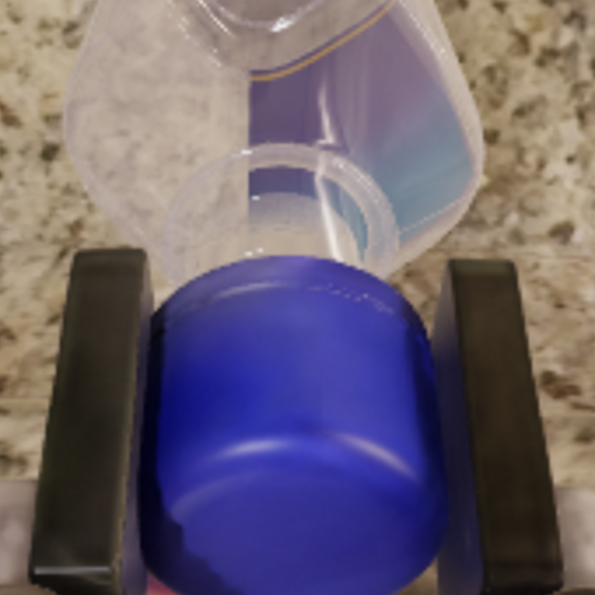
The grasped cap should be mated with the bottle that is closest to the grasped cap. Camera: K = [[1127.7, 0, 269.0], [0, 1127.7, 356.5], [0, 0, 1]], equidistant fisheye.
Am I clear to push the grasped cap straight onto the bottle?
Not yet. Swing the grasped cap's back end 8 degrees toward the camera, pivoting on its leading end. Shift the grasped cap 11 mm away from the camera. Then push it straight on.
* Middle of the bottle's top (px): [282, 331]
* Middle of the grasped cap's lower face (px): [284, 364]
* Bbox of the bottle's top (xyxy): [182, 245, 382, 407]
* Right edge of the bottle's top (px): [382, 328]
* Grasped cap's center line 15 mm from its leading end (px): [288, 478]
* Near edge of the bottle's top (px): [279, 245]
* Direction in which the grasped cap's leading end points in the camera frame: [-0.01, -0.72, 0.70]
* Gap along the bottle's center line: 22 mm
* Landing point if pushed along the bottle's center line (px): [281, 253]
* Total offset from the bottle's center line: 11 mm
